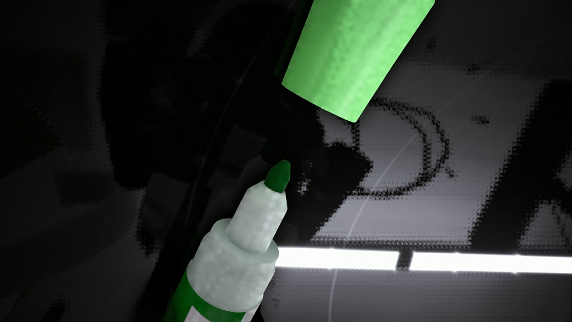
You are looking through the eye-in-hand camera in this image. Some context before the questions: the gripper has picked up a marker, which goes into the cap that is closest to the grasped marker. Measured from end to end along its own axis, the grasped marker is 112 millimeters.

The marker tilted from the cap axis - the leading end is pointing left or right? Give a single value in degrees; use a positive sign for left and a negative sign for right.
0
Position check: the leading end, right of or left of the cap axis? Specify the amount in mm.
Left, 0.3 mm
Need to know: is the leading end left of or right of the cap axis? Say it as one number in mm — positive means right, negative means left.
-0.3
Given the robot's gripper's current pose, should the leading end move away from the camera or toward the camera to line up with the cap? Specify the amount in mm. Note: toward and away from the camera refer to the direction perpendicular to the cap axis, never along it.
Hard to tell from this view: probably between 7.0 mm toward and 5.0 mm away. A closer look or another angle would help.
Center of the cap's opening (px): (318, 102)
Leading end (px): (286, 161)
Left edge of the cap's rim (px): (285, 85)
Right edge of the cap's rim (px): (352, 120)
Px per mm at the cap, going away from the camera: 0.4
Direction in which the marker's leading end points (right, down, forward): [0.44, -0.87, -0.24]
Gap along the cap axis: 13.1 mm
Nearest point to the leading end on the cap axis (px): (286, 164)
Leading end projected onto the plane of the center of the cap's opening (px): (317, 101)
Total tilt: 1°
